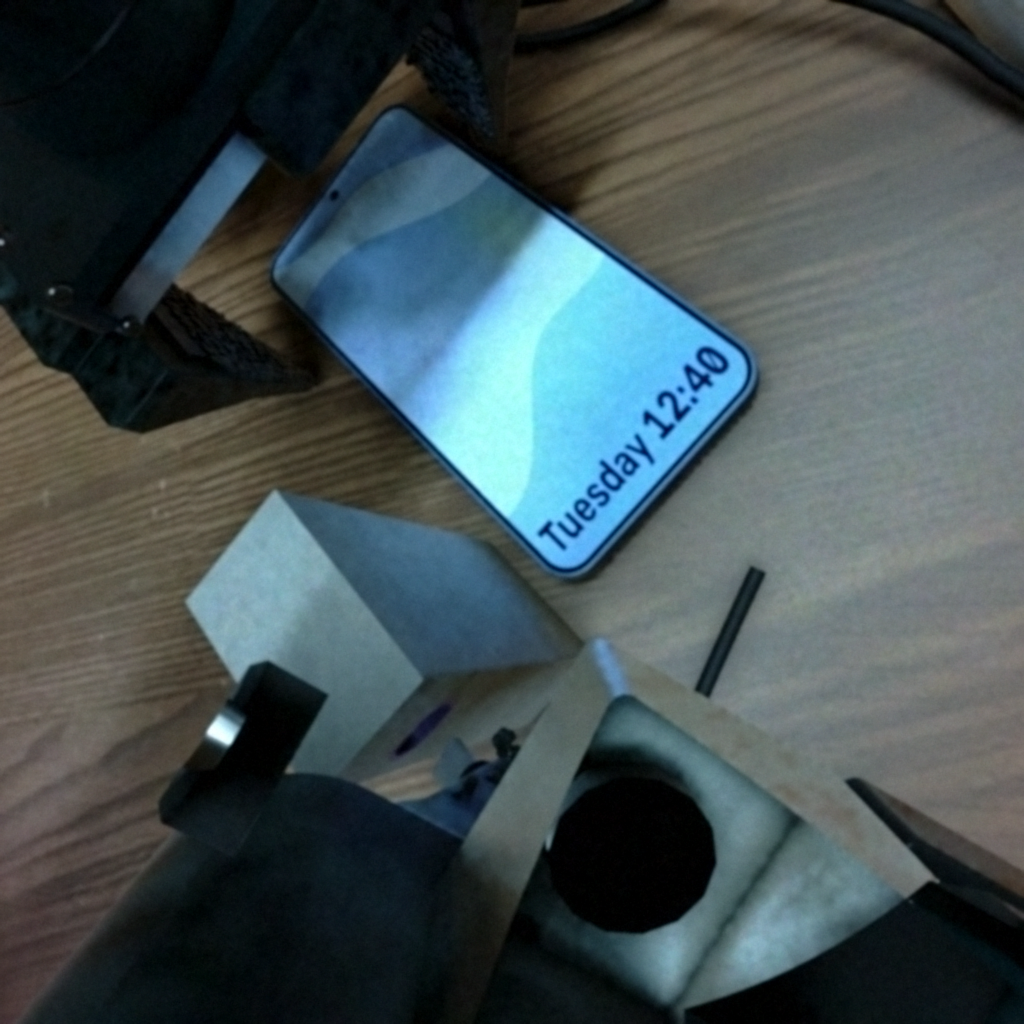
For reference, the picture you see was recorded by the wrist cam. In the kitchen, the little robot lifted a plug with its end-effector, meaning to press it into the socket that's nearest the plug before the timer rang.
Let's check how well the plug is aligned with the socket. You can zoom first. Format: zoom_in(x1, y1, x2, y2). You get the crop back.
zoom_in(360, 680, 490, 810)
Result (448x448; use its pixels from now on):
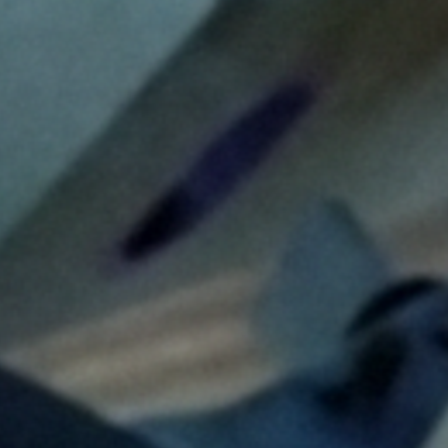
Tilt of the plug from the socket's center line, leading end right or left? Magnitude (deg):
1° right
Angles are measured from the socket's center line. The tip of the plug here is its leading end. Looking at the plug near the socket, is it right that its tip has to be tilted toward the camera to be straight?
Yes
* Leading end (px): (293, 261)
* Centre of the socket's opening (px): (217, 172)
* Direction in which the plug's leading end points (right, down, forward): [-0.55, -0.41, 0.73]
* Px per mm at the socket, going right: 20.3
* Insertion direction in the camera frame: [-0.64, -0.66, 0.39]
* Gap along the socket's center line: 6.0 mm
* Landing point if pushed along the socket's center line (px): (224, 169)
